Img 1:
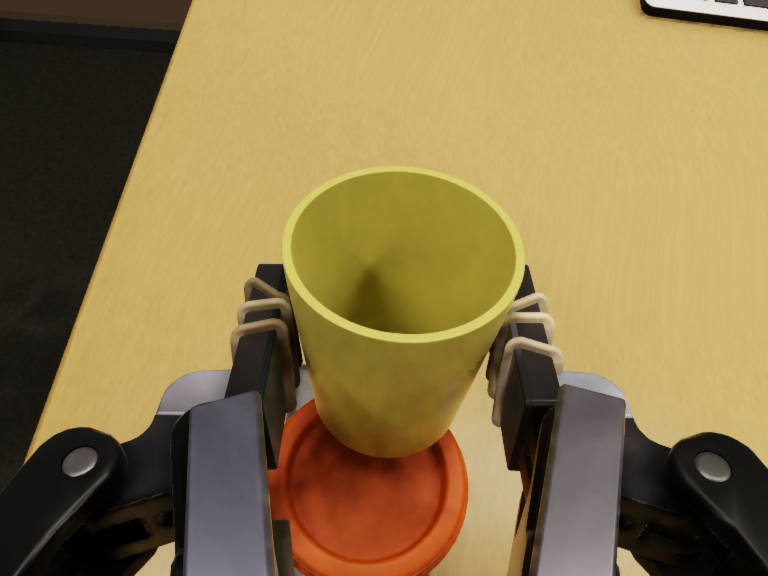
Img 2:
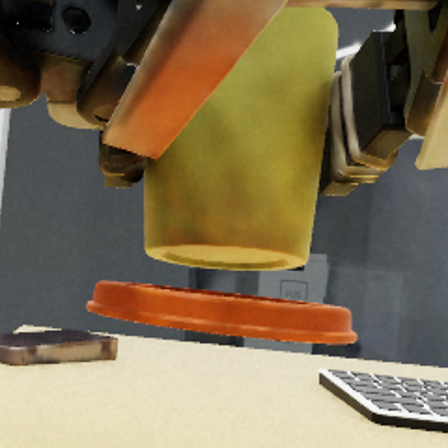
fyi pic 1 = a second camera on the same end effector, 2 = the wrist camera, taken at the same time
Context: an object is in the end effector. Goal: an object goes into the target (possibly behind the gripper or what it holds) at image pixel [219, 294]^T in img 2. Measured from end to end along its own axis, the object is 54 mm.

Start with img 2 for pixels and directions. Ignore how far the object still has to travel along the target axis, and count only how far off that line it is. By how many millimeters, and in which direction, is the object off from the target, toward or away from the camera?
19.3 mm away from the camera
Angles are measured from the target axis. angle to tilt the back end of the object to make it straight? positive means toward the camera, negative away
+7.1°
